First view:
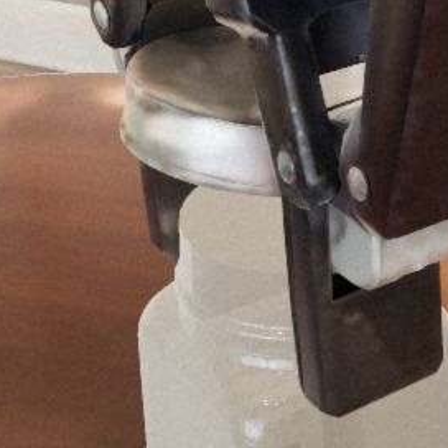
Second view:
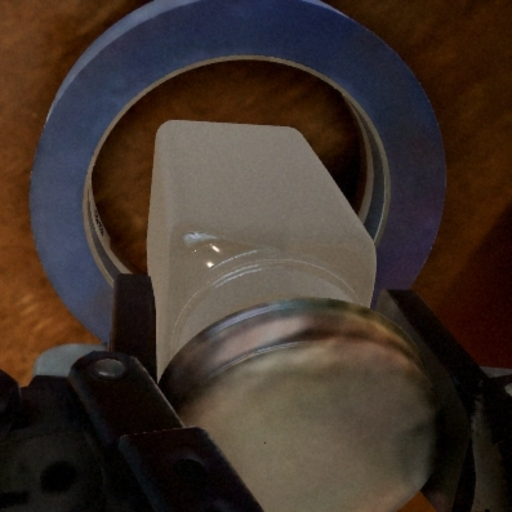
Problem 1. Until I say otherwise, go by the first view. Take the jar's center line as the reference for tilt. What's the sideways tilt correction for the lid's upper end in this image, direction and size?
Left, 6°
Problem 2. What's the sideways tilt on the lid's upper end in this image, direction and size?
Right, 6°
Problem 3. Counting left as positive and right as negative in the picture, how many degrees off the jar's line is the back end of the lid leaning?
-6°
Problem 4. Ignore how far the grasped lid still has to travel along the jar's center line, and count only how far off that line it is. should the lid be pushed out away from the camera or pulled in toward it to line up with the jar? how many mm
pushed out away from the camera, 4 mm
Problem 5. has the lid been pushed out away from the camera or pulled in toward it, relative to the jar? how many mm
pulled in toward the camera, 4 mm
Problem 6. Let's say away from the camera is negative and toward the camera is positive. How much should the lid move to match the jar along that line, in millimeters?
-4 mm
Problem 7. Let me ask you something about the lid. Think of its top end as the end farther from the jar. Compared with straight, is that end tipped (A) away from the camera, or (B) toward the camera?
A
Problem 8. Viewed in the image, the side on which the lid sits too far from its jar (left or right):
Left
